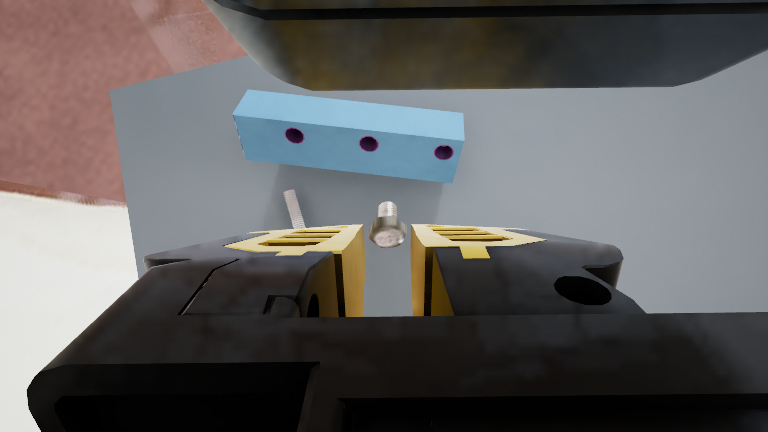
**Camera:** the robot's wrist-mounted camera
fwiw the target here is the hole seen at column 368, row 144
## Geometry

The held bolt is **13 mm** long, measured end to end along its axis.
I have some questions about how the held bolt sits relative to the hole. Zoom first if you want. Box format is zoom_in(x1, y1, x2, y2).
zoom_in(300, 120, 460, 280)
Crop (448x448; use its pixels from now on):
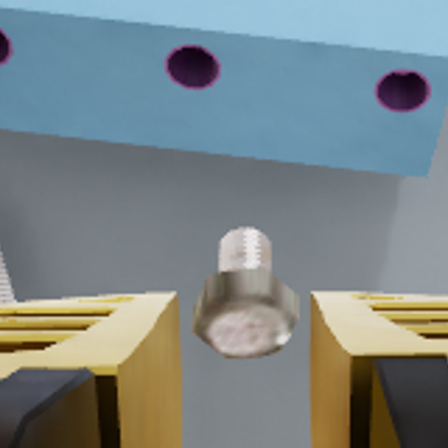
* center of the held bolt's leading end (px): (245, 247)
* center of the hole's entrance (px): (192, 67)
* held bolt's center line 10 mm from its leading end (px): (245, 309)
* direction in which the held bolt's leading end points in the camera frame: [0.01, -0.70, 0.72]
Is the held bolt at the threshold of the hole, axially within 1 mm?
no
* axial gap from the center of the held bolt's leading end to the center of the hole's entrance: 29.6 mm
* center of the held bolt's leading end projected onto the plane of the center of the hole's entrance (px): (267, 83)
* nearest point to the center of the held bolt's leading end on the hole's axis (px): (158, 229)
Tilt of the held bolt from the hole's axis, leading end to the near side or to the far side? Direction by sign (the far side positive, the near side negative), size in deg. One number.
6
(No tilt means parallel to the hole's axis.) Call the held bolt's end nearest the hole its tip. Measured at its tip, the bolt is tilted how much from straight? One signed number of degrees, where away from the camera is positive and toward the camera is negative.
+6°
